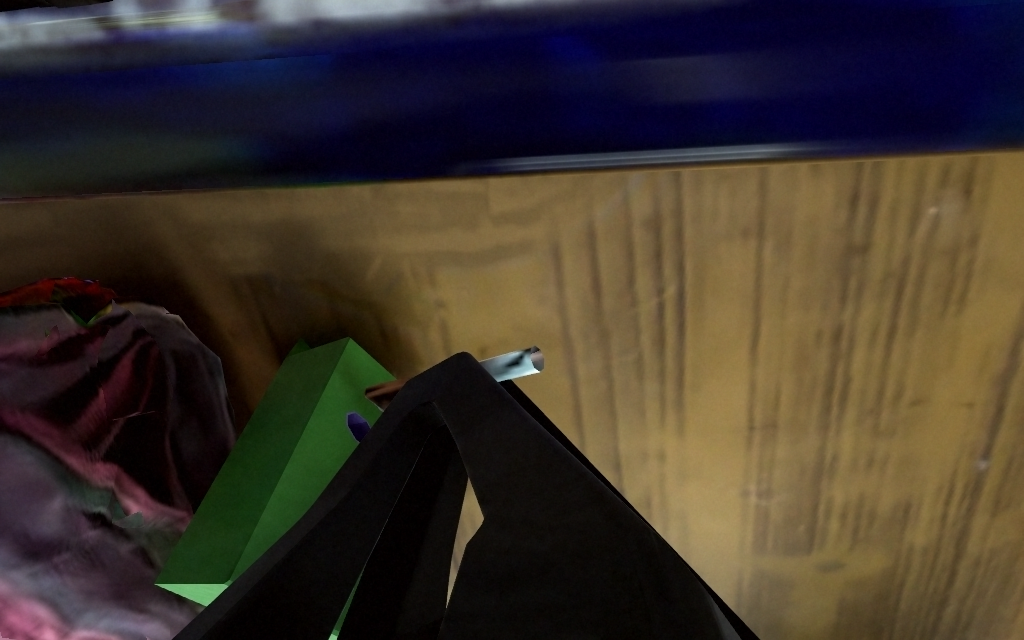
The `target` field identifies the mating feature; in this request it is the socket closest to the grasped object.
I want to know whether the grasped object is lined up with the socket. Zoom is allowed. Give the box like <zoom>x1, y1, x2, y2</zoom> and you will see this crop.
<zoom>290, 320, 430, 460</zoom>
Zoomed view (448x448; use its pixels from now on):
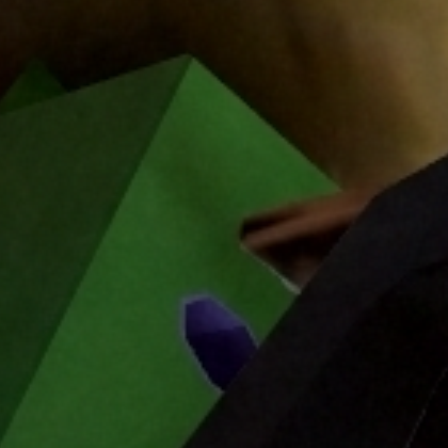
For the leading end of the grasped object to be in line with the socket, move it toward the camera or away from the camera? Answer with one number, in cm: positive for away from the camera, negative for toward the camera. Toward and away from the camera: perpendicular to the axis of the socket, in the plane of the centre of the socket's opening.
-0.25
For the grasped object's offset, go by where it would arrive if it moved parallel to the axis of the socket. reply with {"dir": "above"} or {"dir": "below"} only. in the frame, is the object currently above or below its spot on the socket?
{"dir": "above"}
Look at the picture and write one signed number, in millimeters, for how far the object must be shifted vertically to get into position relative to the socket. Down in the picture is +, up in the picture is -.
+5.3 mm
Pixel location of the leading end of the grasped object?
(259, 263)
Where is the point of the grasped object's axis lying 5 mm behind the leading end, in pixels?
(313, 249)
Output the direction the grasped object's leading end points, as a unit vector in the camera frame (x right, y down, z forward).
[-0.83, 0.25, 0.50]
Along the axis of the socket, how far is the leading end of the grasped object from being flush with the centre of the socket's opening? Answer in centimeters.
0.17 cm
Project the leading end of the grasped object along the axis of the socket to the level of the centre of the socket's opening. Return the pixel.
(241, 267)
